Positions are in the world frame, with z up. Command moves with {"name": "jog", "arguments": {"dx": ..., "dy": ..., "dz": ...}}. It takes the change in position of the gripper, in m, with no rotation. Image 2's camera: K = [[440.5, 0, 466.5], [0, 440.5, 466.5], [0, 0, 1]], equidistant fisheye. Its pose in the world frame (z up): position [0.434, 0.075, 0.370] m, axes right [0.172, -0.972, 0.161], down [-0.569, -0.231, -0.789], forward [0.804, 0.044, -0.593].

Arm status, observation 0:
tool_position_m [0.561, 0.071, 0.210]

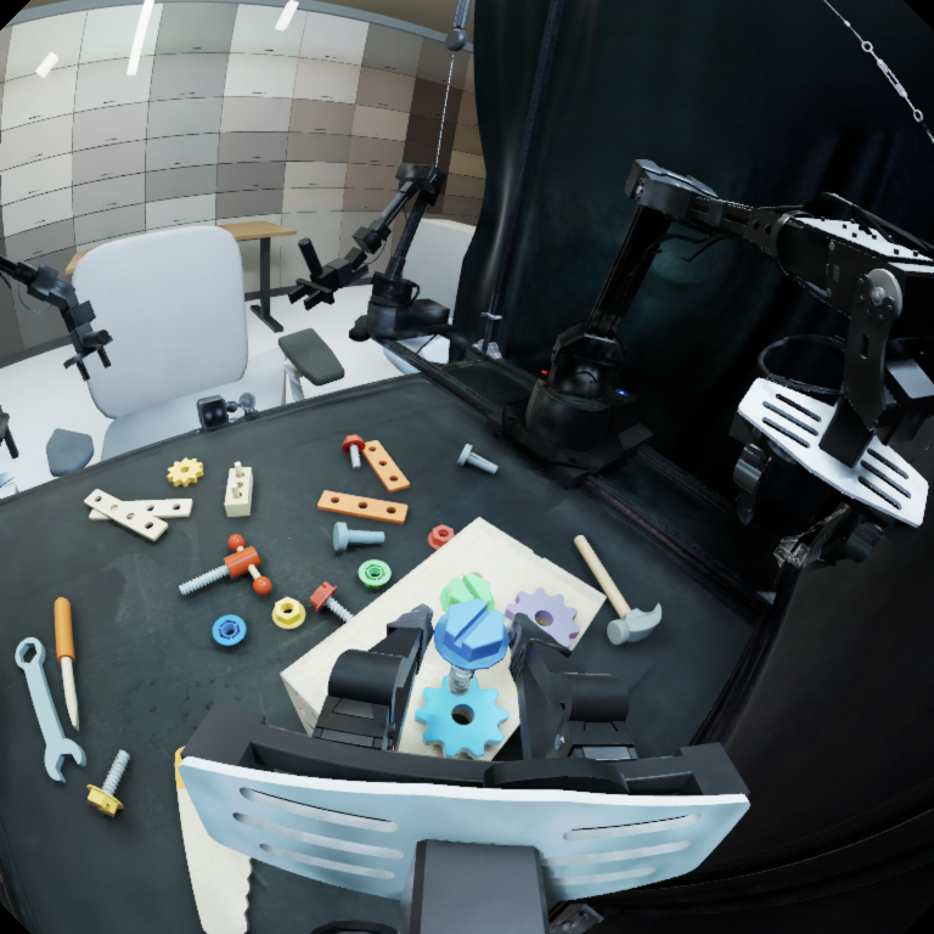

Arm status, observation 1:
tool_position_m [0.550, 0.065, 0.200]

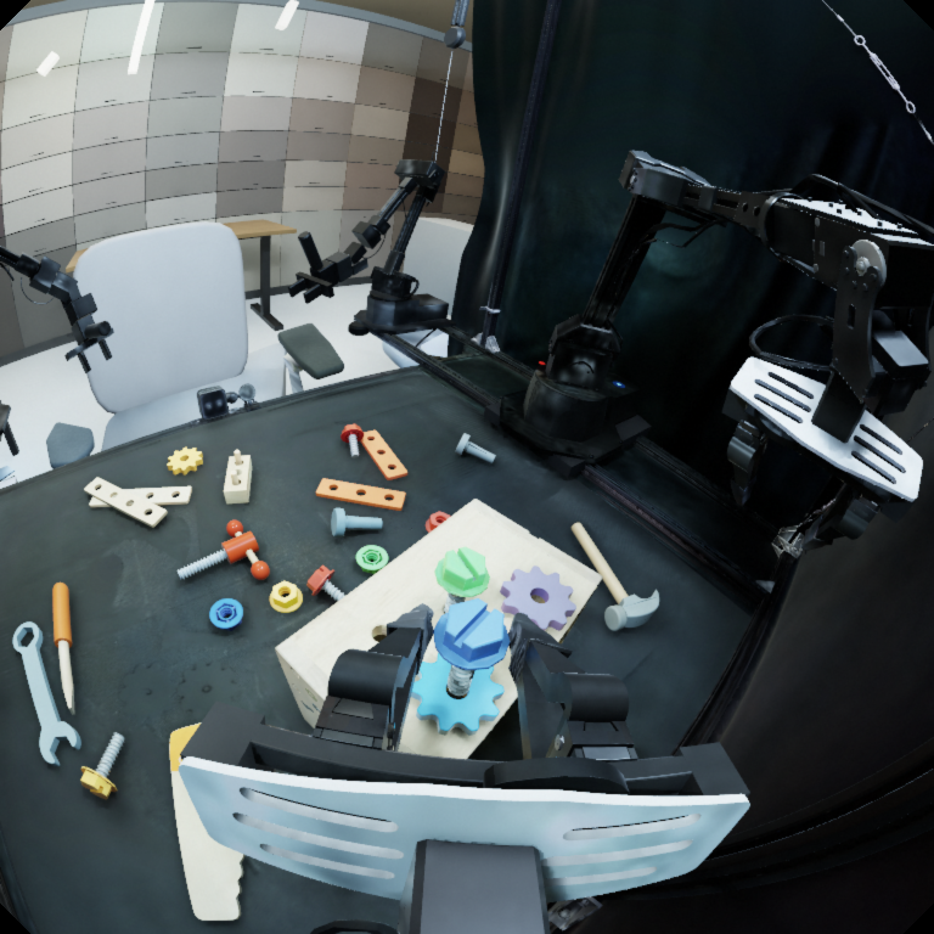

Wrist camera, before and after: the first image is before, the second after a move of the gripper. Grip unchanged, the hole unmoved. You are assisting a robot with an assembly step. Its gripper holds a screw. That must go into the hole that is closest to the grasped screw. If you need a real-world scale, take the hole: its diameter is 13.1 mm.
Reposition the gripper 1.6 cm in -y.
{"name": "jog", "arguments": {"dx": 0.000, "dy": -0.016, "dz": 0.000}}
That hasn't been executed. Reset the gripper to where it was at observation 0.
{"name": "jog", "arguments": {"dx": 0.011, "dy": 0.006, "dz": 0.010}}
